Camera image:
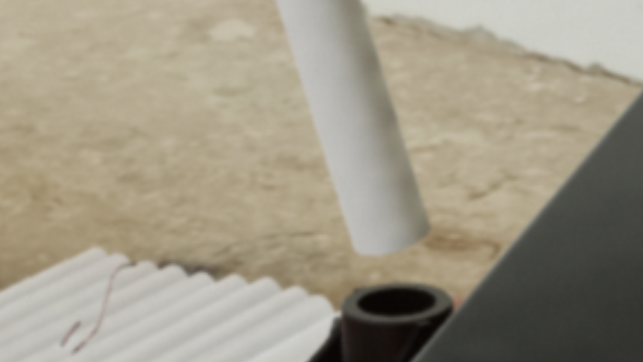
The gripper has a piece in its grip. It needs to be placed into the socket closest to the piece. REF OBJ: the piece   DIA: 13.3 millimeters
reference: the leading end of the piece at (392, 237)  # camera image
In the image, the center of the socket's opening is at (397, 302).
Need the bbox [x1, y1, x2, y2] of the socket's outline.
[357, 288, 436, 317]

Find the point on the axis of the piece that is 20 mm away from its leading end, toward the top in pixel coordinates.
(359, 130)

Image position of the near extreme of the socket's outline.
(397, 317)

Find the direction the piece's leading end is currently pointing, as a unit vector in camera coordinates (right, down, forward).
[0.30, 0.91, 0.30]

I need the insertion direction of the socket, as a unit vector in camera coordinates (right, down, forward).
[0.08, 0.95, 0.29]

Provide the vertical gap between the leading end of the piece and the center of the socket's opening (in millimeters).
13.0

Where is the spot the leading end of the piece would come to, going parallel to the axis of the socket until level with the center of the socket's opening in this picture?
(396, 309)

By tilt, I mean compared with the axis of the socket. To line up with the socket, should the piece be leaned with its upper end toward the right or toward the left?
Its upper end should be leaned toward the right.

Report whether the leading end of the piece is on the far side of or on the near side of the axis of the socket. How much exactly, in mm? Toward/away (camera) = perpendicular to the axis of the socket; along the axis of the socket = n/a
3.2 mm to the near side

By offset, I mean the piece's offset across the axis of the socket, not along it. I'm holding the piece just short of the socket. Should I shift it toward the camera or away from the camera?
I should shift it away from the camera.
